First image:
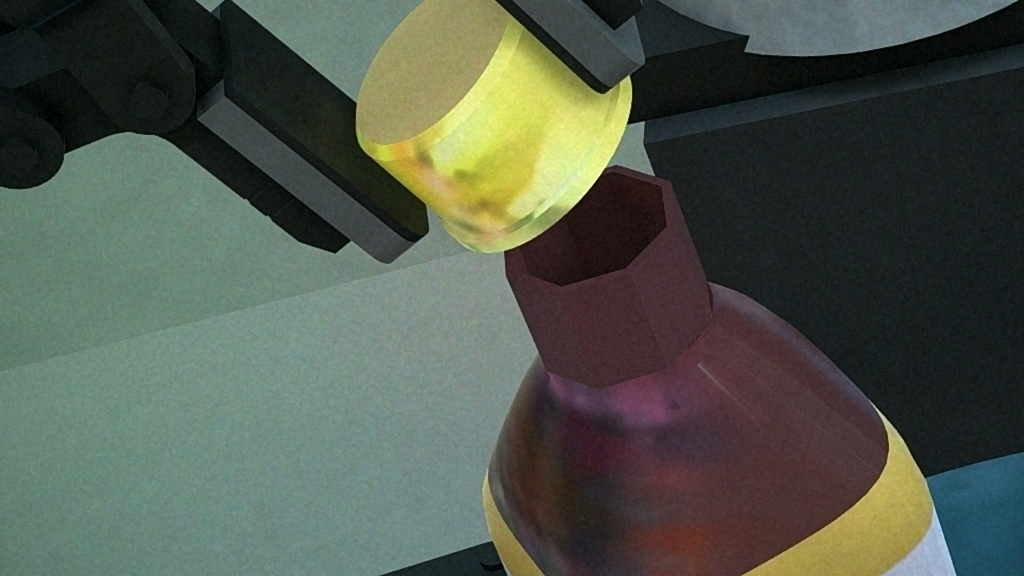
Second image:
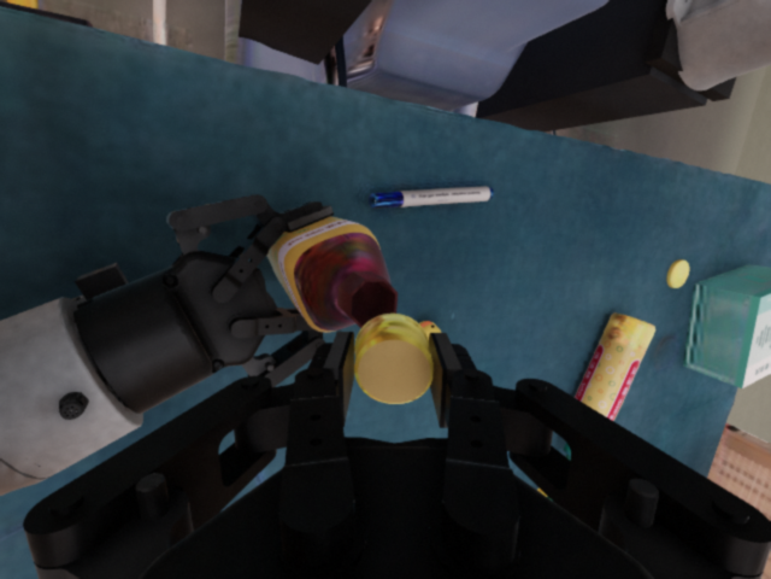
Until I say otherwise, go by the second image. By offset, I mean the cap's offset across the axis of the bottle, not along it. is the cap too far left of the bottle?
yes
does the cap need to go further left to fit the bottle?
no
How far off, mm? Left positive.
1.0 mm
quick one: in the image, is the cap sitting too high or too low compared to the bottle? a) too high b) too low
b
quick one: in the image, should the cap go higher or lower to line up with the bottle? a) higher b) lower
a
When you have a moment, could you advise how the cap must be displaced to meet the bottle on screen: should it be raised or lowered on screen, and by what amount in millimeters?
Raised, 12.9 mm
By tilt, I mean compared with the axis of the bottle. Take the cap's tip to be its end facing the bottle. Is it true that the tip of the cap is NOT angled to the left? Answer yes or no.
yes
